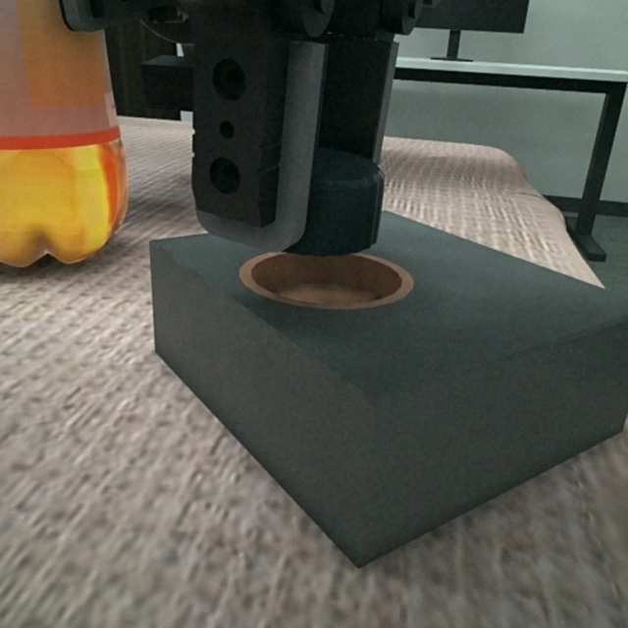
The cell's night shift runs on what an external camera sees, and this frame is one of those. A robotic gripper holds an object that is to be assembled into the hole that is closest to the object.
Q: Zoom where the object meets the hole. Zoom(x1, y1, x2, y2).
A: zoom(90, 100, 460, 470)
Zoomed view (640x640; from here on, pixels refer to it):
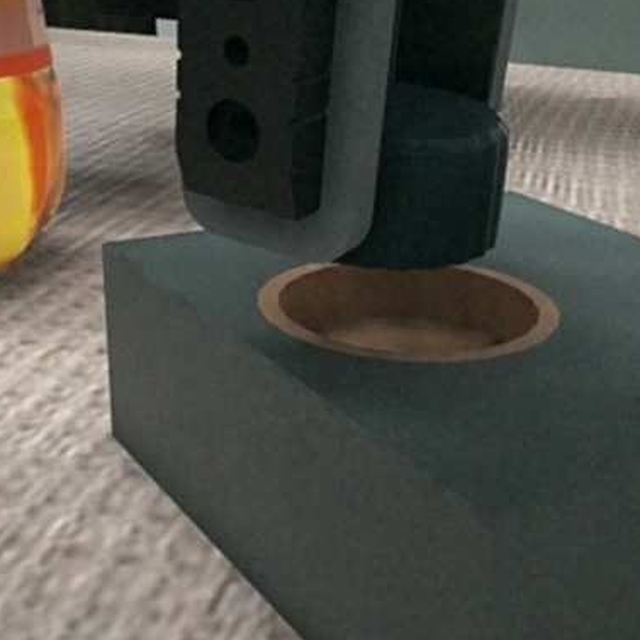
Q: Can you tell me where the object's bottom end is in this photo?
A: (376, 223)
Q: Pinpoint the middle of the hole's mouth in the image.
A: (408, 302)
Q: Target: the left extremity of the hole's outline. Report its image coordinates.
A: (278, 294)
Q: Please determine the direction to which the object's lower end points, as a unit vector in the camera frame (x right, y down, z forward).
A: [-0.09, 0.88, 0.46]
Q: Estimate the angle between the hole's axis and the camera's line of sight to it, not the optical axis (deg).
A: 70
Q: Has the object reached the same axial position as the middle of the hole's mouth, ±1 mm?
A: no
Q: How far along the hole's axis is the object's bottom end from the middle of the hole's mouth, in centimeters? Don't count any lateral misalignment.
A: 1.20 cm
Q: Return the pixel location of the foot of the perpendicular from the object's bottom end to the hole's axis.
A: (414, 217)
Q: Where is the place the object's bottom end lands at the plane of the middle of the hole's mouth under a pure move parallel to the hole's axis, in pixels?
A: (371, 309)
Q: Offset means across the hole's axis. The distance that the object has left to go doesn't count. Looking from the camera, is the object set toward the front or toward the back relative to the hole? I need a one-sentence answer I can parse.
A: It is set toward the front.
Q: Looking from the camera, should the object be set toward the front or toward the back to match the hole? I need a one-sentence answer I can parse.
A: It should be set toward the back.
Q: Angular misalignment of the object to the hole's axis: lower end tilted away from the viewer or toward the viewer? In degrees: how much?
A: 4° away
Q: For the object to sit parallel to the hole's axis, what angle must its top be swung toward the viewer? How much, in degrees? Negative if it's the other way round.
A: -4
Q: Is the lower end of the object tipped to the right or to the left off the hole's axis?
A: left
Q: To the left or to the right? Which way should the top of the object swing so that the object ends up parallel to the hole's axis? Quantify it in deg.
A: 2° left
